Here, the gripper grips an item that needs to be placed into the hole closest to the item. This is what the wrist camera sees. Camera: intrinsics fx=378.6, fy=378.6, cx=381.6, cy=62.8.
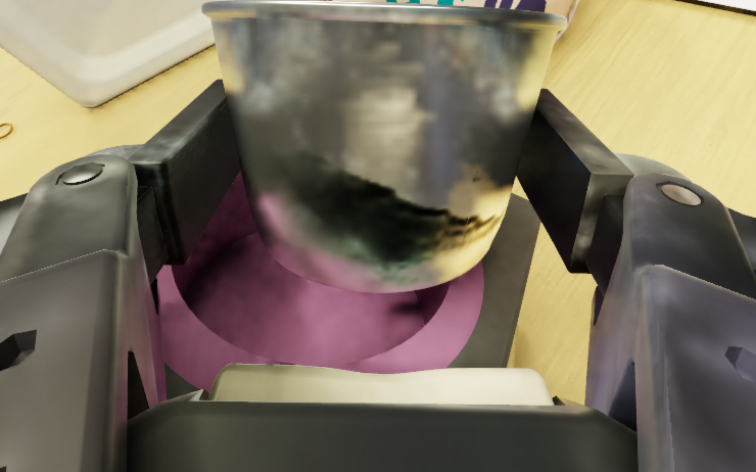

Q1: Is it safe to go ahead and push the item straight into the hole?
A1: No. Tilt the item's back end 9.2° to the right and 11.3° toward the viewer, pivoting on its leading end. Shift the item 0.014 m to the left and 0.004 m away from the viewer. Then guide it straight in.

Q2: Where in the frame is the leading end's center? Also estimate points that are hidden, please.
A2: (376, 219)

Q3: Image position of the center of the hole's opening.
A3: (322, 224)

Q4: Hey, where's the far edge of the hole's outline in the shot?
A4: (342, 155)

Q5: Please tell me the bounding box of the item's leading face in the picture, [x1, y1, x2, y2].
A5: [259, 176, 491, 299]

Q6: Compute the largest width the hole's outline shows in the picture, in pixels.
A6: 282

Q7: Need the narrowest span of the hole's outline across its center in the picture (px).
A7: 212

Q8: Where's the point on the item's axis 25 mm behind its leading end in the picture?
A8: (379, 124)

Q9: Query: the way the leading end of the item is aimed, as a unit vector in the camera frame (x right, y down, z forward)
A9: [-0.04, 0.99, 0.09]

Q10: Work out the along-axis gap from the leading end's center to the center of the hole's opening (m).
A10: 0.008

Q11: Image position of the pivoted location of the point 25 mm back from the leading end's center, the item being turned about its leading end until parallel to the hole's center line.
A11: (395, 133)

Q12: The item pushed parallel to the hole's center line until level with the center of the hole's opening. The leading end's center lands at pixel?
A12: (370, 244)

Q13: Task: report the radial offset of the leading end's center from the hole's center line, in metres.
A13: 0.014
